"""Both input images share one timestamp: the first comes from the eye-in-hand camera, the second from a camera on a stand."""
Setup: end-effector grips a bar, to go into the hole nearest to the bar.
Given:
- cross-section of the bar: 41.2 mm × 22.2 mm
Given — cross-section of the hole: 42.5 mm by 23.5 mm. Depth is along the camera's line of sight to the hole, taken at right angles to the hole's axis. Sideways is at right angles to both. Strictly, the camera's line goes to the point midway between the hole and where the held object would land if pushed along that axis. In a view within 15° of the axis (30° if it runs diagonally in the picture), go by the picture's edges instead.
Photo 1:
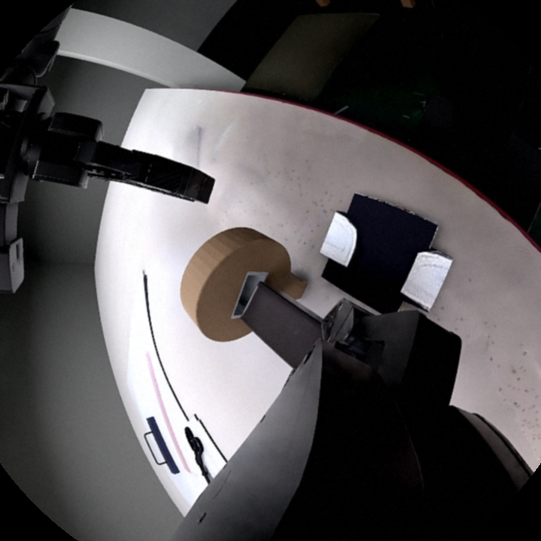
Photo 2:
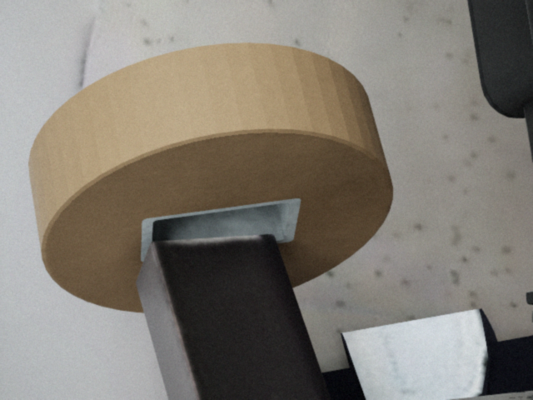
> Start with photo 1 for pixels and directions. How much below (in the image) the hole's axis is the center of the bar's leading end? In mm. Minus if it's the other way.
0.1

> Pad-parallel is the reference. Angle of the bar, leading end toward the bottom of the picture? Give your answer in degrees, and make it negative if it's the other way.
0

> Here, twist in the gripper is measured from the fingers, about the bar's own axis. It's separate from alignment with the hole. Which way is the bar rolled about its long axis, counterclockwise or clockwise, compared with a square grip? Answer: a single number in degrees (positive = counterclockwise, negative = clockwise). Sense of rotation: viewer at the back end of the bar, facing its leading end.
0

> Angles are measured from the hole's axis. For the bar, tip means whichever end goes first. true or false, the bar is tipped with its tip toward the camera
false

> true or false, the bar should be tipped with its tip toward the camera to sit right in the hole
true

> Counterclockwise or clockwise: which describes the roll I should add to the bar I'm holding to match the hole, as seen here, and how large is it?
Counterclockwise, 13°.

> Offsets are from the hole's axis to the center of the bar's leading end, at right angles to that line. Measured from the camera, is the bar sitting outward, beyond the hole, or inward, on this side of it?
Outward

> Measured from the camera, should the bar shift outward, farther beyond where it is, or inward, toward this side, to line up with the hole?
Inward
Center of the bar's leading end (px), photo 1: [257, 301]
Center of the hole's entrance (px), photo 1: [249, 295]
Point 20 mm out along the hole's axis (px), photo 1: [263, 307]
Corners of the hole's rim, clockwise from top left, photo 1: [247, 275], [266, 275], [251, 313], [233, 315]
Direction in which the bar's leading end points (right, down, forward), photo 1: [-0.62, -0.39, 0.68]
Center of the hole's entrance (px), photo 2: [219, 230]
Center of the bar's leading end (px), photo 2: [204, 257]
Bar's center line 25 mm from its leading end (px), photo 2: [225, 323]
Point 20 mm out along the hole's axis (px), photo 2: [232, 287]
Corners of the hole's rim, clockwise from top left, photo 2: [153, 220], [290, 202], [283, 239], [151, 258]
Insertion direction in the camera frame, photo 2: [-0.20, -0.85, 0.49]
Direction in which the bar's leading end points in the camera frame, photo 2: [-0.27, -0.78, 0.56]
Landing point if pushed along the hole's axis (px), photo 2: [202, 246]
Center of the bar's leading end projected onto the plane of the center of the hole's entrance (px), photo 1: [254, 299]
